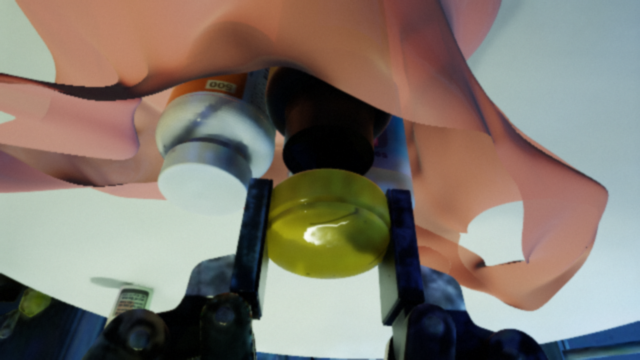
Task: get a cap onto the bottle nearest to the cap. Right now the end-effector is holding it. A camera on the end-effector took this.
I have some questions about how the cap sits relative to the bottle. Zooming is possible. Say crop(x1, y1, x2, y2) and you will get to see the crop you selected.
crop(230, 50, 480, 300)
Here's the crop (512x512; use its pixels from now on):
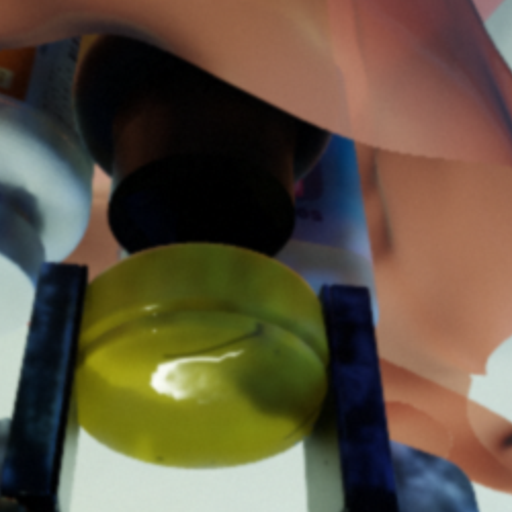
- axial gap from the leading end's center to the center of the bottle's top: 17 mm

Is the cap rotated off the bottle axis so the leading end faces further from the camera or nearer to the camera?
further
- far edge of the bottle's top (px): (199, 278)
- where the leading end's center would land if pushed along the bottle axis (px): (201, 246)
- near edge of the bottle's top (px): (203, 152)

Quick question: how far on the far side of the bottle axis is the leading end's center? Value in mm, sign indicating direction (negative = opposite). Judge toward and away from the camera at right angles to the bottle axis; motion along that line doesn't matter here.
7

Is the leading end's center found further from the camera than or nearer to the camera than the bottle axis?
further
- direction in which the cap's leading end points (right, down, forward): [0.02, -0.73, 0.68]
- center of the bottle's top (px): (201, 221)
